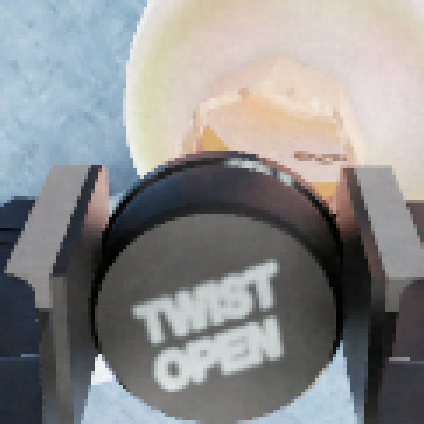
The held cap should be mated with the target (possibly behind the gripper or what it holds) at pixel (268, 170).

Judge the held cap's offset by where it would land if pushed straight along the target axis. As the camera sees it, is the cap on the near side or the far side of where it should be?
the far side
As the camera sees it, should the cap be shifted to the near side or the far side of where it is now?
the near side
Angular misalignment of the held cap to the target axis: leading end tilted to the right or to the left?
Left
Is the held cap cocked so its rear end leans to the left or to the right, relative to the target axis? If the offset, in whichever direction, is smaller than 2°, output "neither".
Right
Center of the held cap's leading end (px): (222, 265)
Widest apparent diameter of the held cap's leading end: 245 px
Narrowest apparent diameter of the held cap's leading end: 219 px
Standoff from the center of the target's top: 15.3 mm
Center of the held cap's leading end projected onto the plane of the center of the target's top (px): (237, 221)
